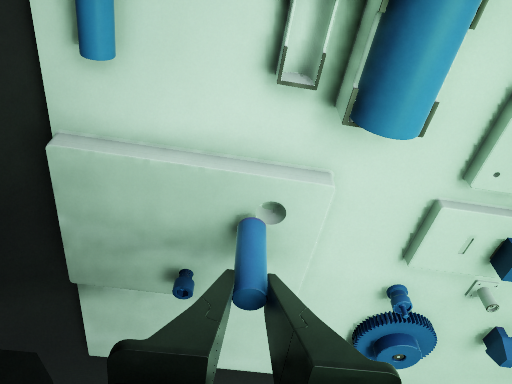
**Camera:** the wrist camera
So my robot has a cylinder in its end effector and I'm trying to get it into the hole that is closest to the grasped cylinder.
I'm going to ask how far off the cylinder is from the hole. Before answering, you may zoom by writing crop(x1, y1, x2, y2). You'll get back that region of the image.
crop(170, 180, 330, 340)
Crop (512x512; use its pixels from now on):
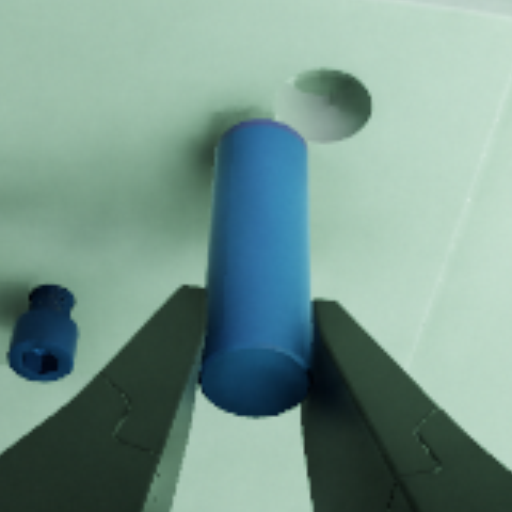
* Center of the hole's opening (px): (323, 107)
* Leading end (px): (261, 153)
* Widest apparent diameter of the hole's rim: 97 px
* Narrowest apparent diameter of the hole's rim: 74 px
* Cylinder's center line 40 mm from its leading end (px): (256, 333)
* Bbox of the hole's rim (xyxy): [274, 69, 371, 143]
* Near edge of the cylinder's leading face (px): (261, 116)
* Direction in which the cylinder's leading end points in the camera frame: [0.01, -0.58, 0.82]
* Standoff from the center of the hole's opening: 7.4 mm
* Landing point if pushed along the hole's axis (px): (262, 125)
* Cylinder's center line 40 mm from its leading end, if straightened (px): (255, 337)
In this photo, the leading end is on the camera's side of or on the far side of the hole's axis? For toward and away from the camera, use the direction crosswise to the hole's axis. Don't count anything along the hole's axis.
Far side
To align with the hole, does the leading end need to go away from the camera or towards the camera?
Towards
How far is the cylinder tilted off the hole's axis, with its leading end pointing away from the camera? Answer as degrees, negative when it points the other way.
+1
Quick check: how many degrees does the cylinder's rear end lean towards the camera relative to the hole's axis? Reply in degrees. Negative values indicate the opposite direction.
+1
